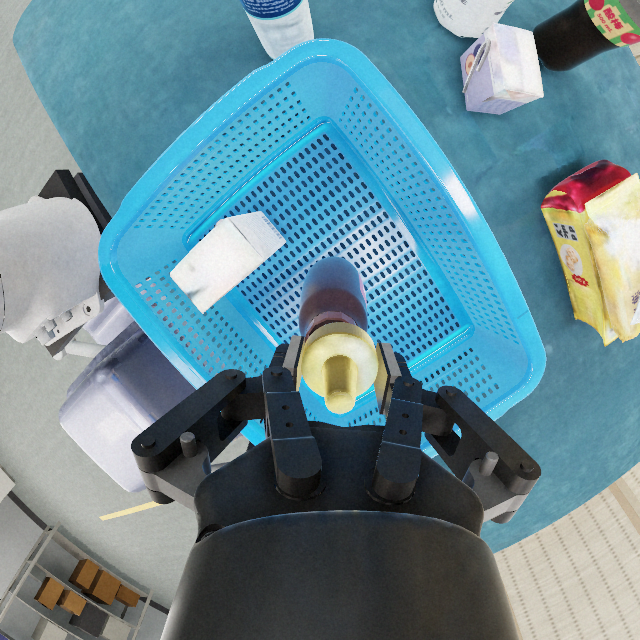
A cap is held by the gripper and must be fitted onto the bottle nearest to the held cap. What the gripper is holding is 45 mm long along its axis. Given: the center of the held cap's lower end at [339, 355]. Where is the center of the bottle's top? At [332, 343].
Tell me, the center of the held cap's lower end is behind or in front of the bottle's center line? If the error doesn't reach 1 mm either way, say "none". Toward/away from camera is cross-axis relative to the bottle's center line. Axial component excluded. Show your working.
Leading end at [339, 355], bottle at [332, 343]
Gap along the axis ≈ 19.0 mm
Pushed straight on, it lands at [339, 341]
Its miss has a component of 2.4 px toward the viewer
Scale that way ≈ 1.5 px/mm
Offset = 2.4 / 1.5 = 1.6 mm
Final answer: in front
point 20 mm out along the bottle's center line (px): [332, 359]
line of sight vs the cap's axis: 28 deg
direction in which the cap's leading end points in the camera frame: [0.05, -0.36, 0.93]
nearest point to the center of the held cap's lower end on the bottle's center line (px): [332, 358]
